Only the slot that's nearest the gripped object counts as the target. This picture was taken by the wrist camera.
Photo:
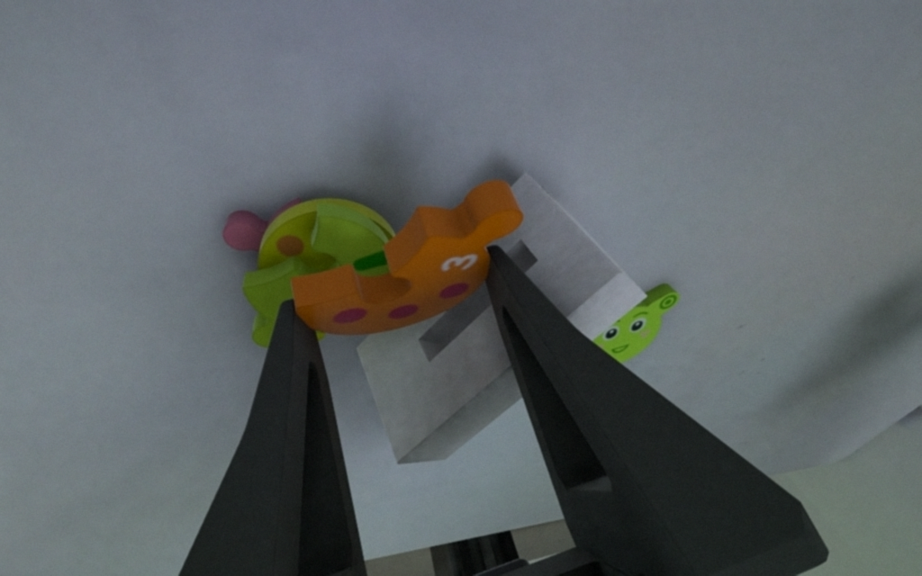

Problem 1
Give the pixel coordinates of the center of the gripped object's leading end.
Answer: [449, 295]

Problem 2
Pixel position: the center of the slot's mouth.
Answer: [473, 303]

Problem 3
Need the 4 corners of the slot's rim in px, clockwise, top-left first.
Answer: [418, 339], [520, 239], [538, 260], [429, 362]

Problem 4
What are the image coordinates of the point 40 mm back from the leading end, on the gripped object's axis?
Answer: [349, 267]

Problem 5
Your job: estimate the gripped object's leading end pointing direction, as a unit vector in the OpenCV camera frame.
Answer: [0.54, 0.17, 0.82]

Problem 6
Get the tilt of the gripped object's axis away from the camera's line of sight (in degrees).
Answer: 36 deg

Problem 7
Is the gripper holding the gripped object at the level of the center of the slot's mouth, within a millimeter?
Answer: no

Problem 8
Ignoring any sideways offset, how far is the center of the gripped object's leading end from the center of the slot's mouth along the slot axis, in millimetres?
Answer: 12.2 mm

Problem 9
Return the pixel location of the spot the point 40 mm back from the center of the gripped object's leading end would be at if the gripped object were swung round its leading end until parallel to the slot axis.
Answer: [341, 253]

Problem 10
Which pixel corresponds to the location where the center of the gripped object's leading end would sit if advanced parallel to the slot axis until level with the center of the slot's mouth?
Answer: [472, 304]

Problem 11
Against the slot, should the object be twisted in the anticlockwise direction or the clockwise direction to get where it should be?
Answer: anticlockwise

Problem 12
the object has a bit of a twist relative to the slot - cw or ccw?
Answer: cw

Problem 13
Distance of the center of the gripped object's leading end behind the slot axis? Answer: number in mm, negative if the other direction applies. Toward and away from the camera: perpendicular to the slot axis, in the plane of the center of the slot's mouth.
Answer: 0.1

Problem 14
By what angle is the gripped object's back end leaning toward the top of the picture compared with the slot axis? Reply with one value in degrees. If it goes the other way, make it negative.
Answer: -3

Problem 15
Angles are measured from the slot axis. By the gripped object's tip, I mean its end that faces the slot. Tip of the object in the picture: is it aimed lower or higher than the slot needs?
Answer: higher

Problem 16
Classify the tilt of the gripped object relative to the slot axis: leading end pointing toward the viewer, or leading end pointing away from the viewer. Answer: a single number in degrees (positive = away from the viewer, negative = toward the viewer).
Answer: 6

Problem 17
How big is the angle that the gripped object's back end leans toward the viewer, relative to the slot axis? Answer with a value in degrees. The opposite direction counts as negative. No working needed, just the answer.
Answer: 6
